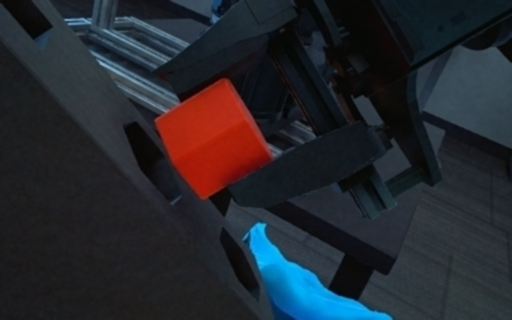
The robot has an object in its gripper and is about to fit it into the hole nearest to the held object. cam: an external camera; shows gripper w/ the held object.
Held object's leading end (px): (182, 156)
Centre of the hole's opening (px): (153, 161)
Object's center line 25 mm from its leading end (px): (245, 119)
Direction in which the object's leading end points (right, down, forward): [-0.86, 0.50, 0.10]
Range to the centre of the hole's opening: 16.7 cm
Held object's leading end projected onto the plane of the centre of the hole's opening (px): (157, 171)
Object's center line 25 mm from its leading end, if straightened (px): (245, 119)

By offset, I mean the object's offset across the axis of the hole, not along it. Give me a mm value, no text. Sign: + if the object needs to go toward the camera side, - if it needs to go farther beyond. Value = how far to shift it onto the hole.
-2.3

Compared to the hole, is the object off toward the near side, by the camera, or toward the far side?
Toward the near side, 2.3 mm.

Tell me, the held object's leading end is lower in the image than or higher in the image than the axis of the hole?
Lower

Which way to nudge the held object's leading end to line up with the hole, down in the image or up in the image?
Up

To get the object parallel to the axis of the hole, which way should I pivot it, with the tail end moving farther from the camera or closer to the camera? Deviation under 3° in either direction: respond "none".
none
